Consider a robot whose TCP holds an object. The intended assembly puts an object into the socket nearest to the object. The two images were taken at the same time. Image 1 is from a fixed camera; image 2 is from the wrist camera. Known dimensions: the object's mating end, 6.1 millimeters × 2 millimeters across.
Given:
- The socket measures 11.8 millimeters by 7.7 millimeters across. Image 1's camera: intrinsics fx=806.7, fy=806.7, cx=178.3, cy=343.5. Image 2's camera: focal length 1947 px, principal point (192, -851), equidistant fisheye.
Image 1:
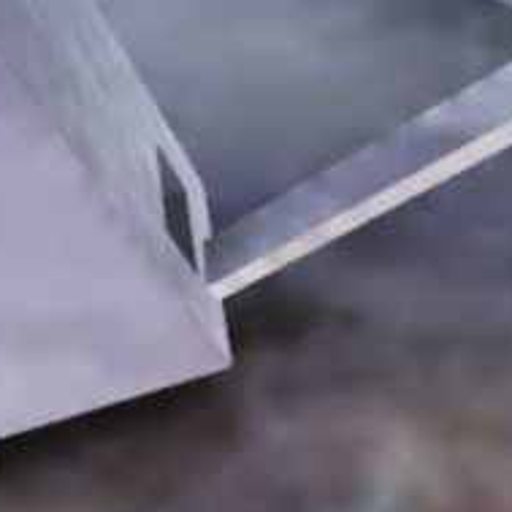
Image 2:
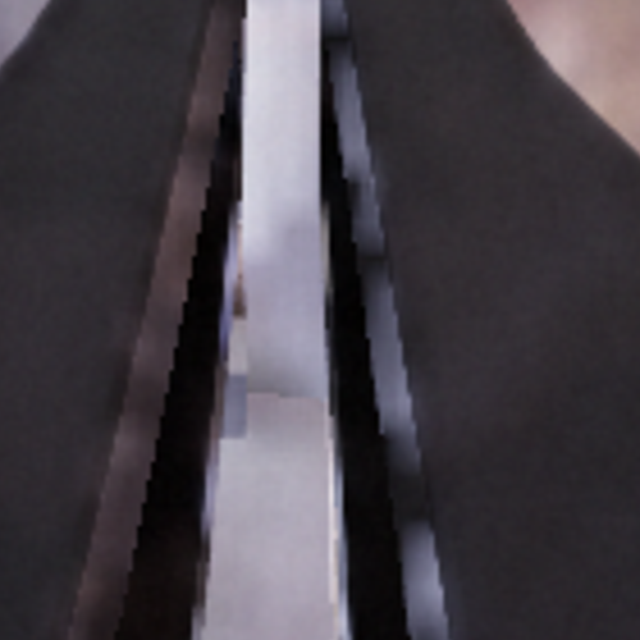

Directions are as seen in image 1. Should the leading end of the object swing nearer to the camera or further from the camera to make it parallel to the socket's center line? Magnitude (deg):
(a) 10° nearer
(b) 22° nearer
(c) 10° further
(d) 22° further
a

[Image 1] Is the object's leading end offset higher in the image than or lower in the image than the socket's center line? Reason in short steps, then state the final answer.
Leading end at (210, 270), socket at (176, 208)
Gap along the axis ≈ 2.6 mm
Pushed straight in, it lands at (184, 279)
Its miss has a component of 69.1 px toward the bottom of the picture
Scale that way ≈ 10.7 px/mm
Offset = 69.1 / 10.7 = 6.5 mm
=> Lower

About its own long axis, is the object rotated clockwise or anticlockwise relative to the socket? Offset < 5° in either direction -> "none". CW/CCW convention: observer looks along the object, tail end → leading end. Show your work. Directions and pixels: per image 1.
Across its leading end, its midline runs from (204, 263) to (217, 276)
Matched to the socket, that would run from (204, 265) to (217, 275)
So it's rolled about 8° clockwise
=> Clockwise

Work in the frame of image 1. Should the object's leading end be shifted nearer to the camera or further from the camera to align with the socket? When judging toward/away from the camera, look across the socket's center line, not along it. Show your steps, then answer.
Image 1: leading end at (210, 270), socket at (176, 208)
Image 2: leading end at (289, 386), socket at (168, 403)
Let g be the gap along the axis, d the offset away from image 1's camera, and s the offset downward in image 1
s ≈ 6.5 mm
In image 1 it looks 1.0 mm out along the axis: 0.97 g + 0.23 d - 0.01 s = 1.0
In image 2 it looks 9.1 mm across the axis (right is positive): -0.61 d + 0.79 s = 9.1
Solving: g = 2.6 mm, d = -6.5 mm
=> Further
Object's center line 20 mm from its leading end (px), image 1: (418, 157)
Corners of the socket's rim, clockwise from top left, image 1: (155, 139), (185, 189), (198, 277), (166, 231)
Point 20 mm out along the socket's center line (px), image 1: (378, 132)
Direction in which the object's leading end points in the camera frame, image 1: [-0.80, 0.40, 0.45]
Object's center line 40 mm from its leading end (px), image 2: (293, 39)
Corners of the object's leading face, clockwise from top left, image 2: (252, 371), (330, 380), (327, 400), (248, 392)
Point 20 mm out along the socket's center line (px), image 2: (163, 209)
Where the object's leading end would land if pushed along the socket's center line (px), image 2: (289, 409)

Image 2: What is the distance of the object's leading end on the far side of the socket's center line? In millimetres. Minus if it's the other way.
-0.9

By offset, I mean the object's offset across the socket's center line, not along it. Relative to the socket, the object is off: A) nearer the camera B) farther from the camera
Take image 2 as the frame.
A
